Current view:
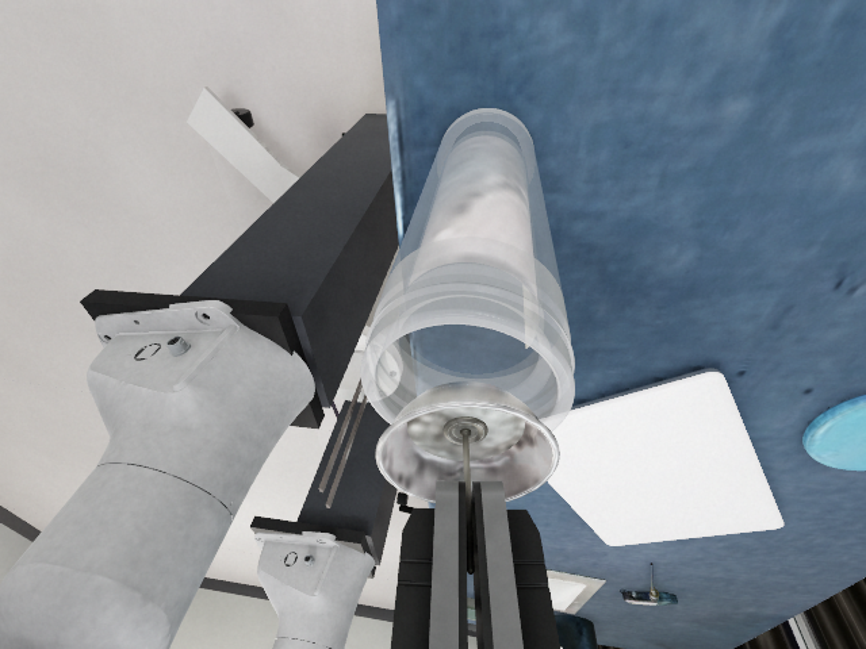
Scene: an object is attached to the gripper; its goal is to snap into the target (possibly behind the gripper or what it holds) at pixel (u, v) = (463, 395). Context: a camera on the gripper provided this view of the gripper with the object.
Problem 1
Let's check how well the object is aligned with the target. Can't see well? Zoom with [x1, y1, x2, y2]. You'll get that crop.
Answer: [260, 249, 660, 649]
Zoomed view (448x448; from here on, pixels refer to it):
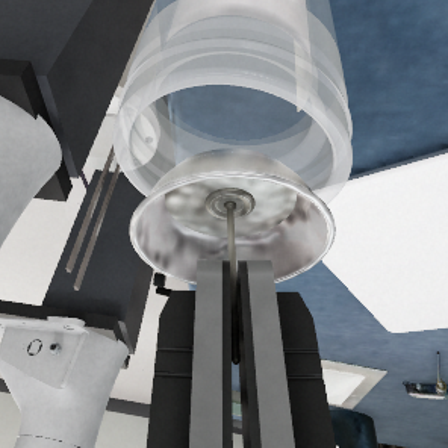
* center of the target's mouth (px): (227, 163)
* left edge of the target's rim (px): (126, 150)
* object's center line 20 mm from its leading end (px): (232, 260)
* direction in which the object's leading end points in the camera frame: [0.03, -0.64, 0.77]
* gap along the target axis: 5 mm
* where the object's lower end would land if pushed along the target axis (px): (231, 172)
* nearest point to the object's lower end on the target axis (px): (225, 178)
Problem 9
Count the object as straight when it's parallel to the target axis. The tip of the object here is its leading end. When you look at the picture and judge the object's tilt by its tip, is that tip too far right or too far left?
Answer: The tip is too far left.
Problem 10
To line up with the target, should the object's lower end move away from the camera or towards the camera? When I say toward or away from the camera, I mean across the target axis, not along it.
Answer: towards
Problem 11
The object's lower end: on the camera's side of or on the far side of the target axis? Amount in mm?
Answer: 4 mm to the far side
